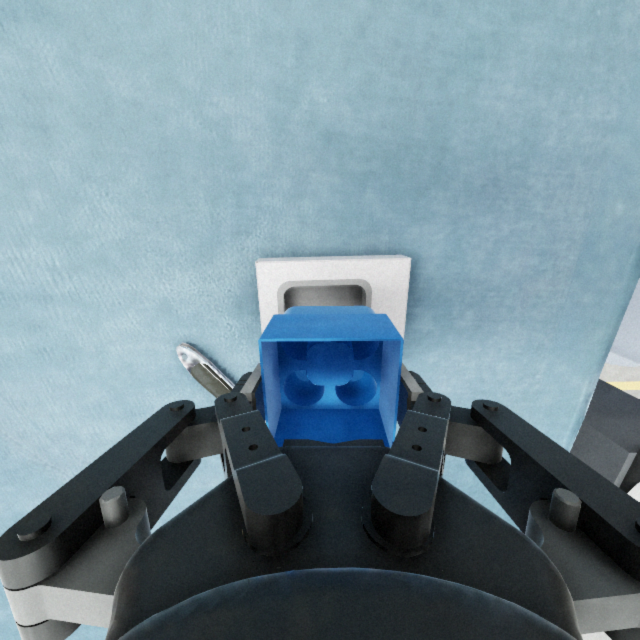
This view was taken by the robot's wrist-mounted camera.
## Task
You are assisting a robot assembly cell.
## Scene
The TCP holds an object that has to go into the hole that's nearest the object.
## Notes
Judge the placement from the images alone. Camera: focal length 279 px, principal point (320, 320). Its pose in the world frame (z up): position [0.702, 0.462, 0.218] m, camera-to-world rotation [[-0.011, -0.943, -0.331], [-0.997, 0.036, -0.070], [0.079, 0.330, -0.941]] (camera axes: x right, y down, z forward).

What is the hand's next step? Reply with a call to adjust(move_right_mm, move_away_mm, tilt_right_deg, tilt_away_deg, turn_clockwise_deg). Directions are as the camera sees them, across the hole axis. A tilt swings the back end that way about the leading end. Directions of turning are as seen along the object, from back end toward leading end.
adjust(1.5, -5.1, 5, 2, 0)
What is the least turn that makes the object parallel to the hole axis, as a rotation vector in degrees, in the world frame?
[6, -1, 0]
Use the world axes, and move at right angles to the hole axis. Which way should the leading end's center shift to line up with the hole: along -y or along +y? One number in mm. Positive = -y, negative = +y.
0.3
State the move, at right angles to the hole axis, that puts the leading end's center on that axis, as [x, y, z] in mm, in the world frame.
[5.3, -0.3, 0.0]
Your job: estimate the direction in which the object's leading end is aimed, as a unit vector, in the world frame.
[-0.01, -0.10, -0.99]
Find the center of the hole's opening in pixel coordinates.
(325, 325)
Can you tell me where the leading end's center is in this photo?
(329, 349)
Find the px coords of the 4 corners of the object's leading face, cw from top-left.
(282, 306), (376, 305), (372, 388), (287, 388)
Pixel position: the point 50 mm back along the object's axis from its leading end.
(330, 392)
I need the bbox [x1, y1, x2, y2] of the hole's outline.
[282, 284, 366, 363]
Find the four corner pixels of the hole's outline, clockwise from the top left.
(282, 286), (366, 284), (363, 359), (286, 363)
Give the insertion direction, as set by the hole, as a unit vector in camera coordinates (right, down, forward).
[-0.08, -0.33, 0.94]
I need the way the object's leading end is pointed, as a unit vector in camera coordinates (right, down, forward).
[0.02, -0.32, 0.95]
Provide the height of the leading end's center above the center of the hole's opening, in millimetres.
30.8 mm
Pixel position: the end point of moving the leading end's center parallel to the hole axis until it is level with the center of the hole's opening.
(325, 331)
